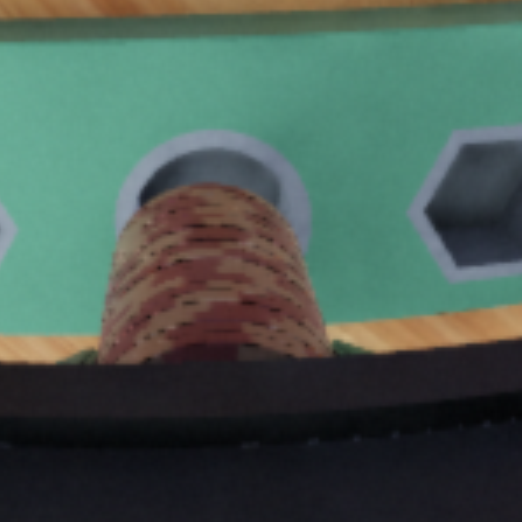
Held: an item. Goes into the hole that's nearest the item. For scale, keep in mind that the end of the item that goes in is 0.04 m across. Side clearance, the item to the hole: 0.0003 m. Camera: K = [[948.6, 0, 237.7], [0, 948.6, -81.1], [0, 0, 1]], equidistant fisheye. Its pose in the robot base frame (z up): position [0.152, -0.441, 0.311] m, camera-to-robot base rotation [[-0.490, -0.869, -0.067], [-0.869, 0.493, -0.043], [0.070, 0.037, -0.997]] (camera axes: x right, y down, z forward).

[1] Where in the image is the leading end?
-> x=207, y=271
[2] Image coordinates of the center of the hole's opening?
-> x=213, y=224
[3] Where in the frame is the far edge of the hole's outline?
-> x=222, y=296
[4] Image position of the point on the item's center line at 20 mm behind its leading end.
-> x=210, y=314
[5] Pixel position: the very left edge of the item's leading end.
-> x=112, y=279
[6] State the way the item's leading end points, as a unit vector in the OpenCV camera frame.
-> [-0.06, -0.06, 1.00]
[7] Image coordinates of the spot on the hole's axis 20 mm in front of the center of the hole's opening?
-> x=217, y=254
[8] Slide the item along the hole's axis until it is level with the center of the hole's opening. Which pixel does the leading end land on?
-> x=200, y=204
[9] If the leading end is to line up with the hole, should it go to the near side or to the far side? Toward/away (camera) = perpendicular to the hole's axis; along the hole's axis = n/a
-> Far side
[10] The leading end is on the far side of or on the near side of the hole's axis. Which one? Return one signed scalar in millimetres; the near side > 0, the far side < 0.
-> 5.9
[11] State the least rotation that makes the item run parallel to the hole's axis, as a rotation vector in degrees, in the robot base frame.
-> [1, 1, 0]
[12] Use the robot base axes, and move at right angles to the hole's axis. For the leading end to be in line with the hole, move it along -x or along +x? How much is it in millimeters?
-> -x, 6.4 mm
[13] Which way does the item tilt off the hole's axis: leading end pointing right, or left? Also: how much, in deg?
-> Right, 0.9 degrees
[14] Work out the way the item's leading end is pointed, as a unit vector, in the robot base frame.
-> [0.02, -0.02, -1.00]
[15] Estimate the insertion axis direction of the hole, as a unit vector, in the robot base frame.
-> [0.00, 0.00, -1.00]
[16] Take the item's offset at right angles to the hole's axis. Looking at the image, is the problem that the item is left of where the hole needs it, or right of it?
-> It's left of it.
